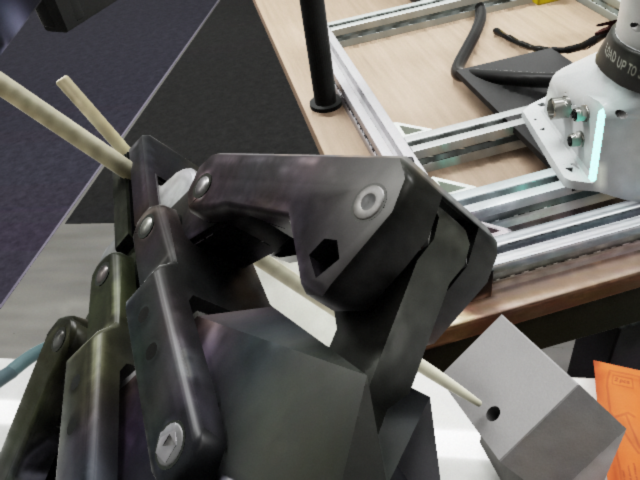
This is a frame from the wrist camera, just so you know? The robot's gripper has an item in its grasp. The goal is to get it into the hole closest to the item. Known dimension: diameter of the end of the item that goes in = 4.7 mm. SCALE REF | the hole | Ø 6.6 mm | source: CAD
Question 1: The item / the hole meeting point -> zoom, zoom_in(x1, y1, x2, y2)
zoom_in(420, 340, 520, 440)
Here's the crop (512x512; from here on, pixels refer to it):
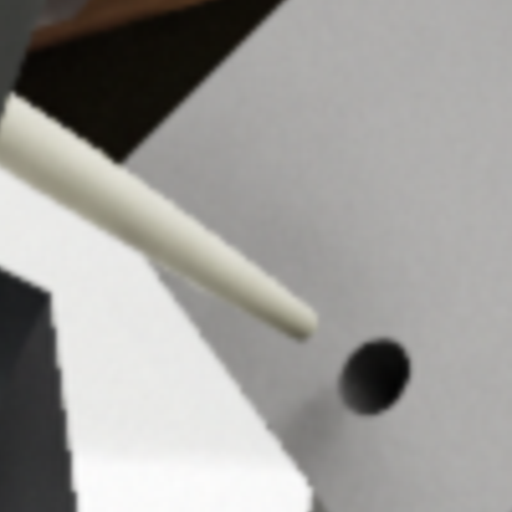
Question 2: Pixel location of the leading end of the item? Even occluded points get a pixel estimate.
[305, 327]
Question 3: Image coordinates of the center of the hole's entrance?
[374, 377]
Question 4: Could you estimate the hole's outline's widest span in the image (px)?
83 px
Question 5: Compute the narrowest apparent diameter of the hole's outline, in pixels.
65 px
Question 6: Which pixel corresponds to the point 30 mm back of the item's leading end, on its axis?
[80, 176]
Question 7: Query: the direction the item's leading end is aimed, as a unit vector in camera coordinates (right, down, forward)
[0.70, 0.52, 0.49]
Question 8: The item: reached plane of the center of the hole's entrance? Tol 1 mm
No
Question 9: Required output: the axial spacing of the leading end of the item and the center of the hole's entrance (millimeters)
5.1 mm
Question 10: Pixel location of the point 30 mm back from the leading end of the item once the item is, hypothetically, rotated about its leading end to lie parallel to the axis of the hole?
[72, 139]
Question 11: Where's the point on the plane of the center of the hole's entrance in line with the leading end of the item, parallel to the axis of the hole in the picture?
[342, 357]
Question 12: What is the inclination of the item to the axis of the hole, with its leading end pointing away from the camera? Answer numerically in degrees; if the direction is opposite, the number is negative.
+5.8
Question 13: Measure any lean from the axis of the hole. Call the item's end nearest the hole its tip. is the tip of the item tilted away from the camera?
yes
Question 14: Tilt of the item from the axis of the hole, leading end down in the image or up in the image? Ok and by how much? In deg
Up, 3.5 degrees
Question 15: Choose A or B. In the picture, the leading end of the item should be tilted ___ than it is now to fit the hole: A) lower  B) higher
A
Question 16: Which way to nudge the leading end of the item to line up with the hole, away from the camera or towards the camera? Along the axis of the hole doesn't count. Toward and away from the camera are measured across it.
Towards
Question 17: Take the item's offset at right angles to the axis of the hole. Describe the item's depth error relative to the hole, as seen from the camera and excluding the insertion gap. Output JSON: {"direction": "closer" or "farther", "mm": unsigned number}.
{"direction": "farther", "mm": 3.9}
